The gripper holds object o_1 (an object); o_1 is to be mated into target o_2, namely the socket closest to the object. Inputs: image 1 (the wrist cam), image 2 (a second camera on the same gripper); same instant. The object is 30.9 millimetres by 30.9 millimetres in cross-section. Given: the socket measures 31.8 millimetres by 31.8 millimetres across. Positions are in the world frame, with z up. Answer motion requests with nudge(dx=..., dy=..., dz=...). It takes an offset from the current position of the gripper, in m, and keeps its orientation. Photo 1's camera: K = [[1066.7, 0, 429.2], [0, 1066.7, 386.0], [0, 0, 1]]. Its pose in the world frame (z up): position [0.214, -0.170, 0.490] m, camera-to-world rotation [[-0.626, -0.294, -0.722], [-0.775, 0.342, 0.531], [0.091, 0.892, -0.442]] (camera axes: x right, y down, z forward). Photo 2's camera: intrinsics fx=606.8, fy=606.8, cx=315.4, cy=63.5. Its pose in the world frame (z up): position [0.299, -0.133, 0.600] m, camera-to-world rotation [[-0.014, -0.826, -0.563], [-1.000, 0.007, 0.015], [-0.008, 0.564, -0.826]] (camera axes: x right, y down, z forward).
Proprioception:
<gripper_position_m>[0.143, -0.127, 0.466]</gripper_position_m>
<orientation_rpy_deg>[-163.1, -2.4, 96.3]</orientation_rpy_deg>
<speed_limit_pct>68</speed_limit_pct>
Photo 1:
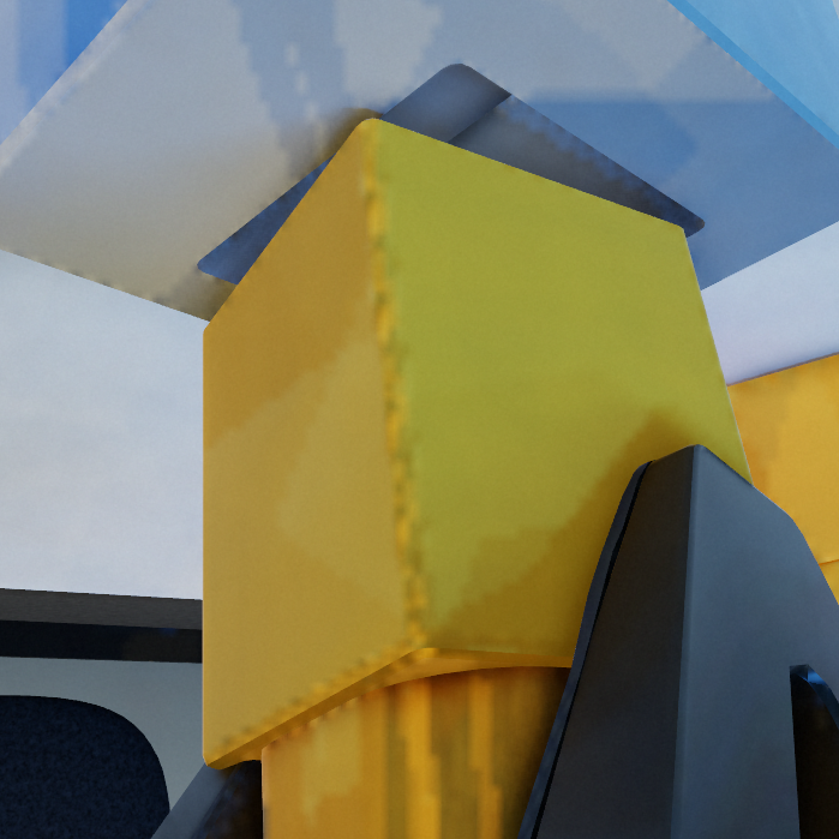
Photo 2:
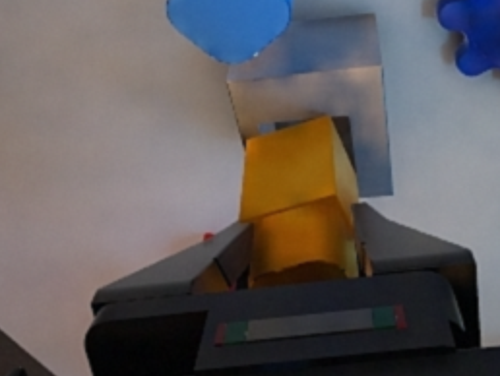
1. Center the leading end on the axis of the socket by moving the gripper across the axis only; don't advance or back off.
nudge(dx=0.000, dy=-0.002, dz=0.000)

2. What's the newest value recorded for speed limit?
68%
